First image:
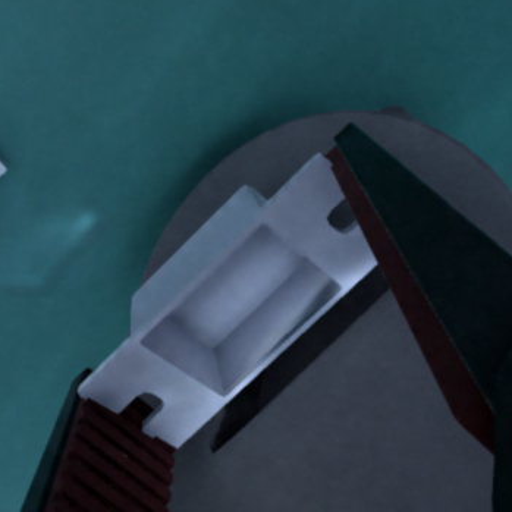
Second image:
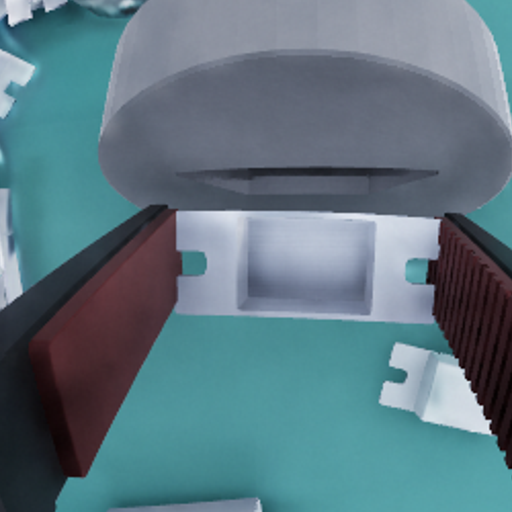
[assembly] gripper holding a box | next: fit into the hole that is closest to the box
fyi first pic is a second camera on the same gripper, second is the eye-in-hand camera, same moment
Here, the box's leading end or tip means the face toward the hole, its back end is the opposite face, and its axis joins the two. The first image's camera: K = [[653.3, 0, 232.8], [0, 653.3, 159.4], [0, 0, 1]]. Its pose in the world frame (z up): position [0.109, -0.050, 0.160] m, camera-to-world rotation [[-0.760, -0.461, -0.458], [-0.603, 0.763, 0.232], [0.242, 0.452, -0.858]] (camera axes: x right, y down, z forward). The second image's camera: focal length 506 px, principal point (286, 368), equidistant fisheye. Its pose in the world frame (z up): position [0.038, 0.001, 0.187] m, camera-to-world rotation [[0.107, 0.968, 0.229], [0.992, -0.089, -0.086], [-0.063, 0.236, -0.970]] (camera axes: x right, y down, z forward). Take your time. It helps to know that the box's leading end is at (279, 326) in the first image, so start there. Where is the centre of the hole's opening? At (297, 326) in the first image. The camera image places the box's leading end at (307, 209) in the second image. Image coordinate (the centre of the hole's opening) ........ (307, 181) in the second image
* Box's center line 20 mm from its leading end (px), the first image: (206, 269)
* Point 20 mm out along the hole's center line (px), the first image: (241, 305)
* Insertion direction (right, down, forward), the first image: [0.59, 0.38, 0.71]
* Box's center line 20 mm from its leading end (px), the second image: (305, 291)
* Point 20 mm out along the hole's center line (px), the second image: (306, 258)
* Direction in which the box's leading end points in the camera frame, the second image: [0.02, -0.93, -0.37]
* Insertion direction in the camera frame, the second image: [0.01, -1.00, 0.06]
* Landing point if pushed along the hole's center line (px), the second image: (307, 178)
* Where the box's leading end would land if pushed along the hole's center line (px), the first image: (301, 334)
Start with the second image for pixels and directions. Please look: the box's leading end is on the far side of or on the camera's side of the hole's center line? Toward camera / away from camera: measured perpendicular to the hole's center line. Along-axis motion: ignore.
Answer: Camera's side
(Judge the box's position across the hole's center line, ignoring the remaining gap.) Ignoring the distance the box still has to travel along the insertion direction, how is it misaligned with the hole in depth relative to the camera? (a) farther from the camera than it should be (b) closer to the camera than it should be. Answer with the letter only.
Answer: b
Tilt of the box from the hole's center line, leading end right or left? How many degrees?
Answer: Right, 1 degree
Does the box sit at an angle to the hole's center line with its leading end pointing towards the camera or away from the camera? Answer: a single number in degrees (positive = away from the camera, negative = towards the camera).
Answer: -25
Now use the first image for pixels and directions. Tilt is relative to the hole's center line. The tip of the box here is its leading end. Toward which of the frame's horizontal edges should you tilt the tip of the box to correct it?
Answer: Toward the top edge
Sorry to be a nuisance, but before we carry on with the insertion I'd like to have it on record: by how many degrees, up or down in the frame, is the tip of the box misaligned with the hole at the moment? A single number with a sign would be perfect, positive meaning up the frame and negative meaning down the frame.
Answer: -15°
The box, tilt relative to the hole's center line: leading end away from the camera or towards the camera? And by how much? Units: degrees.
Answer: Towards, 21 degrees
